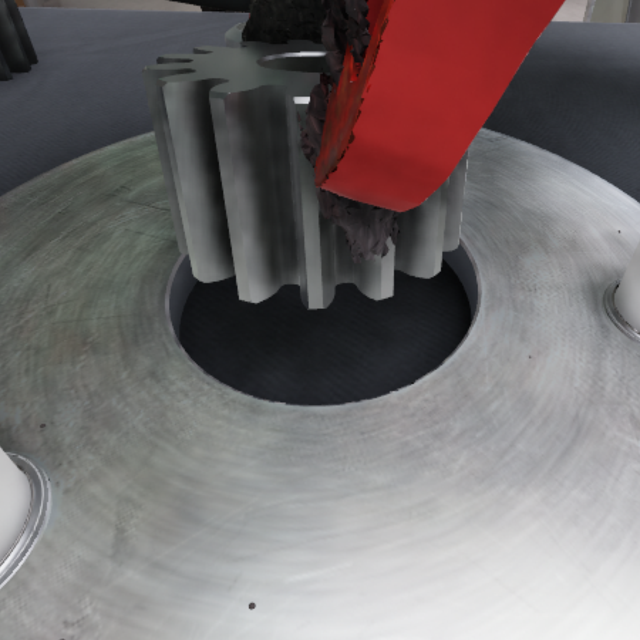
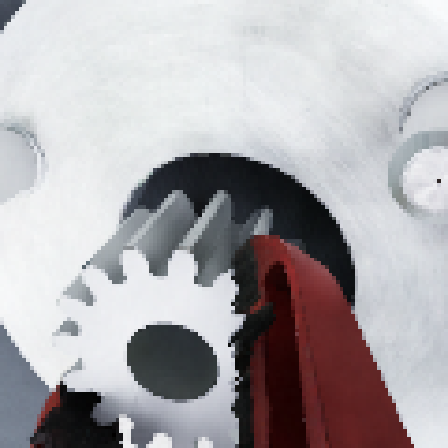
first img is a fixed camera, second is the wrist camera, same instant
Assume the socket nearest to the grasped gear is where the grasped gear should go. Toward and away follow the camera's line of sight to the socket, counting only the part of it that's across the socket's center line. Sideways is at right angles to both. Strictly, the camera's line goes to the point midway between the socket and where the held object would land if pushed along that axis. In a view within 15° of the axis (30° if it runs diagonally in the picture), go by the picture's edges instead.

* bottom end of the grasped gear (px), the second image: [210, 292]
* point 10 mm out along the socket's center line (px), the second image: [210, 296]
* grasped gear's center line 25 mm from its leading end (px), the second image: [171, 362]
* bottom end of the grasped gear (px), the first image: [324, 228]
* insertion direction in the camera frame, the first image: [-0.05, 0.79, 0.61]
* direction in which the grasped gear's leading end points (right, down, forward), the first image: [-0.03, 0.88, 0.48]
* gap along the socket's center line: 9.2 mm
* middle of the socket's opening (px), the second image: [229, 271]
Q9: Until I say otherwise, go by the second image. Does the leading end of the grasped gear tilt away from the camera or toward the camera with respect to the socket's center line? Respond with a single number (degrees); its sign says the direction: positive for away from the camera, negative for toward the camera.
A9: 8
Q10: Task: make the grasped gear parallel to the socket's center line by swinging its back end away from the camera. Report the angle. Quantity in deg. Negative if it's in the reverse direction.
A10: 8
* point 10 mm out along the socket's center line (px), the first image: [326, 223]
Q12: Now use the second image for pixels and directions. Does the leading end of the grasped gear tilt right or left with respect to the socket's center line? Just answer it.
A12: left
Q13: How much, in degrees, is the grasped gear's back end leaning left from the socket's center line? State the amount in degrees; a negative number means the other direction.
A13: -5
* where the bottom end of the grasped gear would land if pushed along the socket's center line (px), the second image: [227, 269]
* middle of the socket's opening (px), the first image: [328, 270]
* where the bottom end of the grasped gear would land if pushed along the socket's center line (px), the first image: [325, 271]
